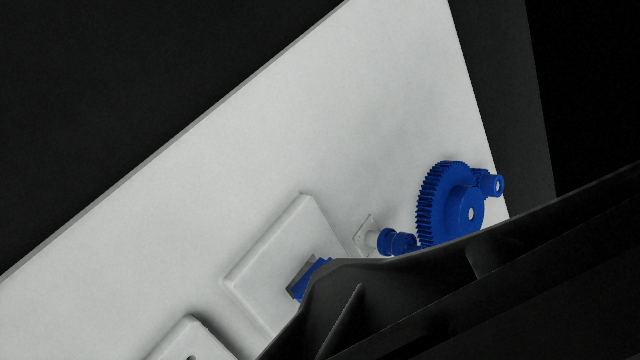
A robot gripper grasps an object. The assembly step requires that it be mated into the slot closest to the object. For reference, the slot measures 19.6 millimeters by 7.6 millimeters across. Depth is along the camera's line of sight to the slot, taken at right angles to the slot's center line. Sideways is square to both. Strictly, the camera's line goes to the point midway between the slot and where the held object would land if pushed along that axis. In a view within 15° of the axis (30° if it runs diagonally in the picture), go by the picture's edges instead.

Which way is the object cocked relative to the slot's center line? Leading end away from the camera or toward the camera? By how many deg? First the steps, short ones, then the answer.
If it were straight, the object would be seen about 46° from end-on
It's seen about 26° from end-on
Its tail end leans 46 - 26 = 20° toward the camera, so its leading end points away from the camera
Answer: Away, 20 deg
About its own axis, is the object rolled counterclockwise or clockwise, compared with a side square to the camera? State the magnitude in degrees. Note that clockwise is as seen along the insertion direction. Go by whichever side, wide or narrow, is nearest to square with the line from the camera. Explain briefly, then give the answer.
Across its leading end, its midline runs from [295, 294] to [324, 262]
Square to the camera, that would run from [298, 297] to [321, 259]
So it's rolled about 11° clockwise
Answer: Clockwise, 11 deg
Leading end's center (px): [310, 278]
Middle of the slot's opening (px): [303, 276]
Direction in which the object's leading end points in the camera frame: [-0.39, -0.03, 0.92]
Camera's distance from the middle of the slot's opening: 17.5 cm
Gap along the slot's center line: 4.2 mm
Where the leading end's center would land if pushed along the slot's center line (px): [303, 275]
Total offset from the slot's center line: 0.3 mm
